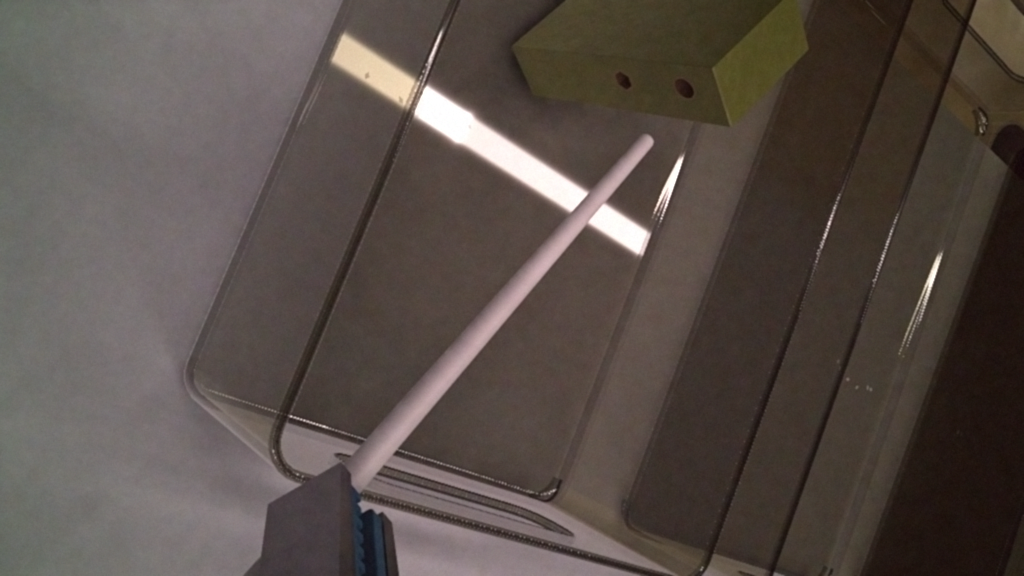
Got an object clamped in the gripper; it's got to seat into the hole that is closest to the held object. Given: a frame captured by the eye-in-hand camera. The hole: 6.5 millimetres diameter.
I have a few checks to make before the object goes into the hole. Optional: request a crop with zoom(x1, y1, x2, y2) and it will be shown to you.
zoom(570, 20, 760, 210)
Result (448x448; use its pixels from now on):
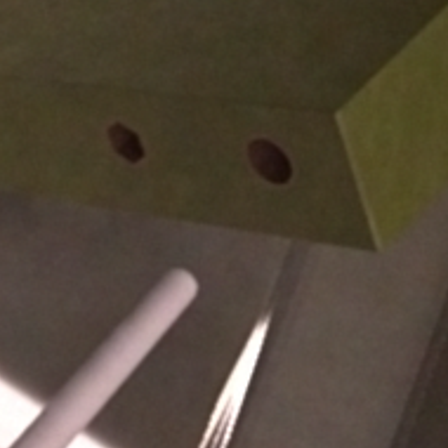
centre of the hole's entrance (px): (269, 161)
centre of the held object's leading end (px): (184, 279)
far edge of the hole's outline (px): (257, 173)
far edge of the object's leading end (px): (175, 288)
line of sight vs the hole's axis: 53.9°
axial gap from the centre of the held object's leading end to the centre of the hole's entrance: 21.0 mm
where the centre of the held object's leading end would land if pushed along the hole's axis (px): (294, 172)
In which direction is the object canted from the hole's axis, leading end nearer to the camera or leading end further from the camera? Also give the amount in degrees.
further, 9.4°
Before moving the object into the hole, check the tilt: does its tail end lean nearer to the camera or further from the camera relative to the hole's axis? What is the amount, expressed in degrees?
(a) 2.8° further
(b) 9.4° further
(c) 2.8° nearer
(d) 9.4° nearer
d
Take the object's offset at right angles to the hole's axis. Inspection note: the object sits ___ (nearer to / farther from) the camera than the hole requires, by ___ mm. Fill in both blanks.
Nearer to, 2.0 mm
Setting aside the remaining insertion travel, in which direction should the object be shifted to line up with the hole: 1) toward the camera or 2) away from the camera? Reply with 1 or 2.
2
